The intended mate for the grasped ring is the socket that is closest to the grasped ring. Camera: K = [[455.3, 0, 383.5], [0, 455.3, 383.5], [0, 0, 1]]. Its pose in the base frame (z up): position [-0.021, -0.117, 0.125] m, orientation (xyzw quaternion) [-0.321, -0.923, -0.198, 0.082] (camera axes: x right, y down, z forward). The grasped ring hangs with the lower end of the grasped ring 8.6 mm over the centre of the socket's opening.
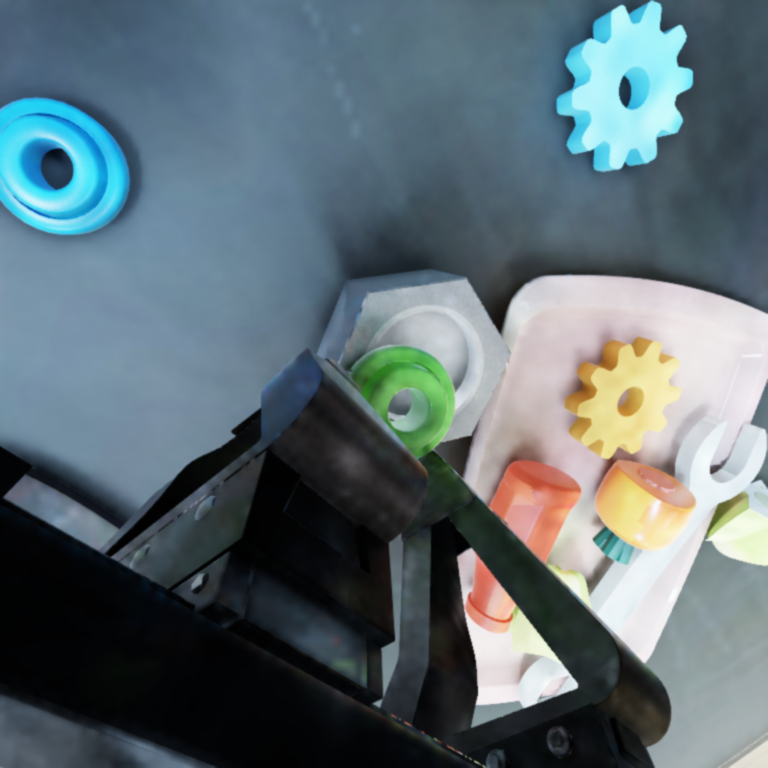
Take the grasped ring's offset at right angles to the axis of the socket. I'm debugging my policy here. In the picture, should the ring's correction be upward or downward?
Upward
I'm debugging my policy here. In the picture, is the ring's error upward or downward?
Downward
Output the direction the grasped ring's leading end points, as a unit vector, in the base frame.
[0.14, 0.11, -0.98]
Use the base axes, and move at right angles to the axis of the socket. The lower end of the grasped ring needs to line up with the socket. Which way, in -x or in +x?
-x
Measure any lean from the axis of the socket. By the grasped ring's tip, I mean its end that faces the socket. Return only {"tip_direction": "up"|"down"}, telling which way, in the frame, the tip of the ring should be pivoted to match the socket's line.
{"tip_direction": "up"}
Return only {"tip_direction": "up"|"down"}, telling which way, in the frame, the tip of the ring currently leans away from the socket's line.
{"tip_direction": "down"}
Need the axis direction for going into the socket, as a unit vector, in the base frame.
[0.00, 0.00, -1.00]
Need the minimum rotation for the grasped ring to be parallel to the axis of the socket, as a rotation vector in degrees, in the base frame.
[-7, 8, 0]
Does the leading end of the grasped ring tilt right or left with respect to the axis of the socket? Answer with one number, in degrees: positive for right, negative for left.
-3
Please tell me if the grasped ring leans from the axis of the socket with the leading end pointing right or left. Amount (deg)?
3 deg left
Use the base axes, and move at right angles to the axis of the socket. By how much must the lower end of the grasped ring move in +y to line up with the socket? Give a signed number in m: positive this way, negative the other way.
+0.002
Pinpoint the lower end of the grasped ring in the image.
(393, 402)
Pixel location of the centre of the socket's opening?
(424, 370)
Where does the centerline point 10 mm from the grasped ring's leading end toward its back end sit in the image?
(405, 408)
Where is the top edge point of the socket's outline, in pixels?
(426, 309)
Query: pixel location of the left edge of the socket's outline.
(365, 375)
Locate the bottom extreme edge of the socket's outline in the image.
(422, 425)
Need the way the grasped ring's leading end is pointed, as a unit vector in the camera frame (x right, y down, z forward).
[-0.32, -0.14, 0.94]
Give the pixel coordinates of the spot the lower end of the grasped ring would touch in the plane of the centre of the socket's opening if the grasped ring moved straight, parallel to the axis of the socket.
(385, 392)
